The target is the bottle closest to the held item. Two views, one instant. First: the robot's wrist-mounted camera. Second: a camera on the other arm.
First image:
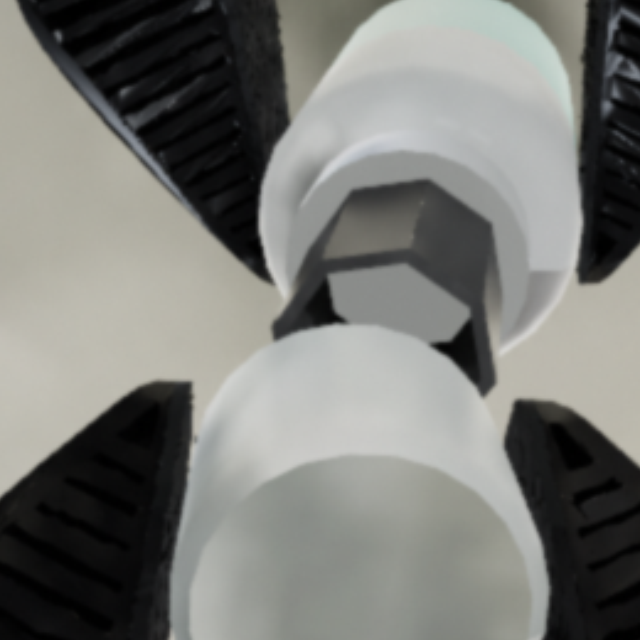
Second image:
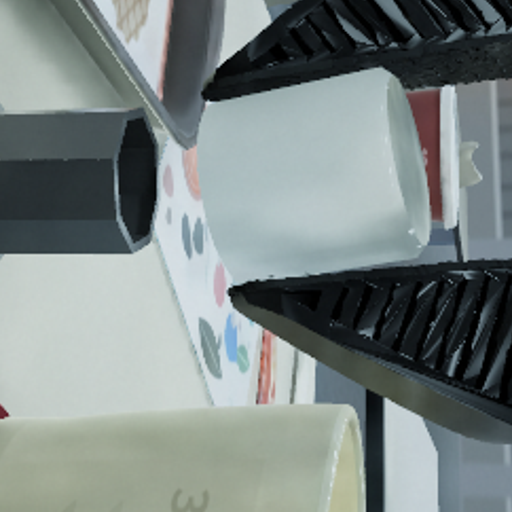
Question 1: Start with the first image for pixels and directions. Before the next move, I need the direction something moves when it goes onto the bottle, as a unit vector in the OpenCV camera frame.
[0.11, -0.36, 0.93]
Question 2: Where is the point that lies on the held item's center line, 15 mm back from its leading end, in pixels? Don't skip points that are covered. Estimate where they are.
(354, 544)
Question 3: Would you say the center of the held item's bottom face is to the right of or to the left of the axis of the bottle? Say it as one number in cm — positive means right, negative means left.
-0.03
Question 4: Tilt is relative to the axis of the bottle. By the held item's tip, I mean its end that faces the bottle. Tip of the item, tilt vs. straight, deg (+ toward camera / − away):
-7°
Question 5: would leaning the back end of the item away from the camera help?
yes
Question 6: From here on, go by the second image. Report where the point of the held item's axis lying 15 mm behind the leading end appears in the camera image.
(331, 174)
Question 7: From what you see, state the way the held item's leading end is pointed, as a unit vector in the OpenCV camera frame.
[-0.93, 0.19, 0.31]
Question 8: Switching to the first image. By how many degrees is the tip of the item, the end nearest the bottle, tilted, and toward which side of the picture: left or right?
8° to the left
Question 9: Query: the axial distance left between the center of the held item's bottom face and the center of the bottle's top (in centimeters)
1.25
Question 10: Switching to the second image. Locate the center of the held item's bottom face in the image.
(232, 193)
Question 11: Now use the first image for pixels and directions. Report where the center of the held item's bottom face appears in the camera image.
(347, 471)
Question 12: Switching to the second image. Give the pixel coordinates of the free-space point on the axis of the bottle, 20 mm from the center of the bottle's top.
(274, 178)
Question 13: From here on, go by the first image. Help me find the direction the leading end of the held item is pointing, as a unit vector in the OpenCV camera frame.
[-0.05, -0.28, 0.96]
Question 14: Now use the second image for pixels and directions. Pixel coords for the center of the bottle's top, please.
(138, 179)
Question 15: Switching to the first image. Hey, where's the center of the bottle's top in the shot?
(383, 354)
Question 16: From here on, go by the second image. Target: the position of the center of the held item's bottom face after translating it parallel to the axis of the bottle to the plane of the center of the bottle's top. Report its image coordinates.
(151, 193)
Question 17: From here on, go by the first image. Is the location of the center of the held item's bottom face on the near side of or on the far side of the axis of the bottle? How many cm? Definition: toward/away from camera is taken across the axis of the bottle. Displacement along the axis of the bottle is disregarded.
0.63 cm to the far side
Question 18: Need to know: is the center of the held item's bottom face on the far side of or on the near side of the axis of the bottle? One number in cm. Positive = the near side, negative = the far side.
-0.63
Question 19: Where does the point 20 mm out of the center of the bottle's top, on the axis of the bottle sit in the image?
(357, 448)
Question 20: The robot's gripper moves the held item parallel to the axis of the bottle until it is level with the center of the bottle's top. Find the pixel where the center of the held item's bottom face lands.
(363, 411)
